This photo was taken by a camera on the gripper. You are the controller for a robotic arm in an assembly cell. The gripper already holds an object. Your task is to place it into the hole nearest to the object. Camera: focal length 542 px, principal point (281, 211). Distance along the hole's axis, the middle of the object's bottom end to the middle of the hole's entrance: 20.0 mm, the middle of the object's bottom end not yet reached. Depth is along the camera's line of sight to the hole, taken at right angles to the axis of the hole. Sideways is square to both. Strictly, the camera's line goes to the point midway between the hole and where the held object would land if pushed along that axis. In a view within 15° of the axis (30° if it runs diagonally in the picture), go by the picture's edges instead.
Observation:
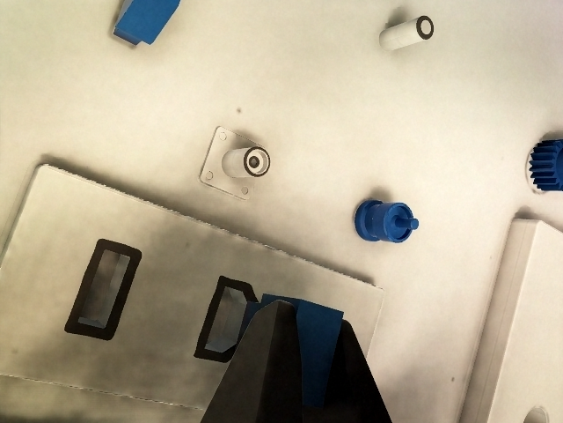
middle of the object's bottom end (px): (252, 336)
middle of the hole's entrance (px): (229, 321)
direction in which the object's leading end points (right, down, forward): [-0.51, 0.06, 0.86]
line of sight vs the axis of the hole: 29 deg
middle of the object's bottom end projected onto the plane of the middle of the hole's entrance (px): (219, 319)
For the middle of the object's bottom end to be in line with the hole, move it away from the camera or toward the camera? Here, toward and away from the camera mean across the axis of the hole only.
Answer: away
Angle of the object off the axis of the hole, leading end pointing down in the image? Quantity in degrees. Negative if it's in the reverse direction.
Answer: 5
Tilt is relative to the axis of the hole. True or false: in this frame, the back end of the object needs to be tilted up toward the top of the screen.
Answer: False
